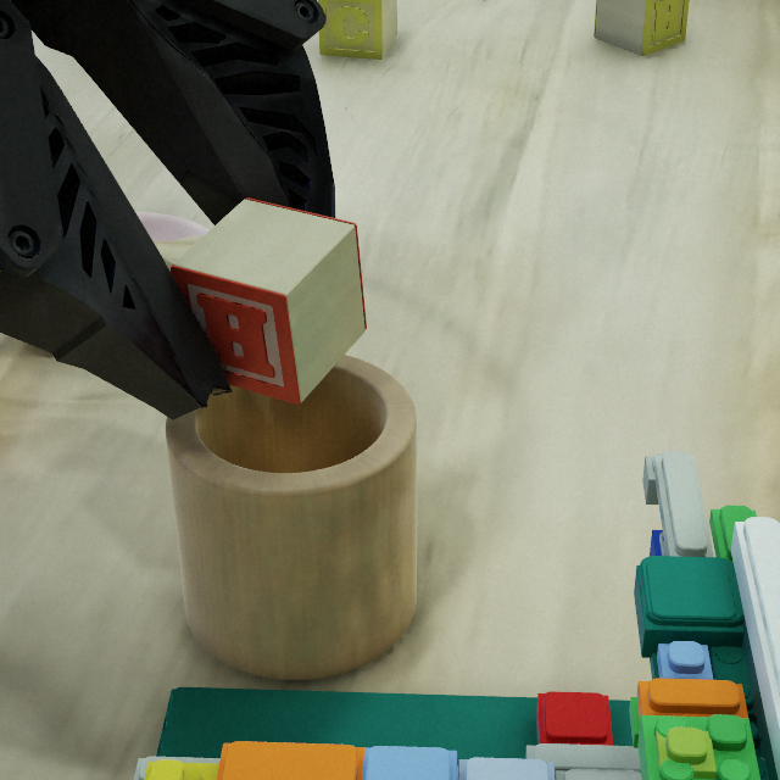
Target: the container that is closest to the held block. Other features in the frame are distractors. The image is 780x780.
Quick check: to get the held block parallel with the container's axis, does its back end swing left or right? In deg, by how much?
right, 4°

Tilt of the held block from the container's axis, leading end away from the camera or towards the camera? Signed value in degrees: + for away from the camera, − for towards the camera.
4

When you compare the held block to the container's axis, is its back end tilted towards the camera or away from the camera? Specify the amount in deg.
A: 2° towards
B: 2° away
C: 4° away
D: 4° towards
D

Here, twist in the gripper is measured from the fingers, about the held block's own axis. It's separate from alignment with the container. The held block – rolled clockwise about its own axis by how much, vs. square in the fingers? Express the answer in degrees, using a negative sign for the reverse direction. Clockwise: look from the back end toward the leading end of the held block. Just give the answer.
0

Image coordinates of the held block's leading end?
[279, 351]

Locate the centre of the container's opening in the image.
[291, 414]

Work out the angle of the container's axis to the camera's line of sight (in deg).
55°

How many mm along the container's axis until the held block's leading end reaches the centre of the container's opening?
16.7 mm

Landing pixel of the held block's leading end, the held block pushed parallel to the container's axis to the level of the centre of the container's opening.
[283, 411]

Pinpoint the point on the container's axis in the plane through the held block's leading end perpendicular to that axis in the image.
[288, 353]
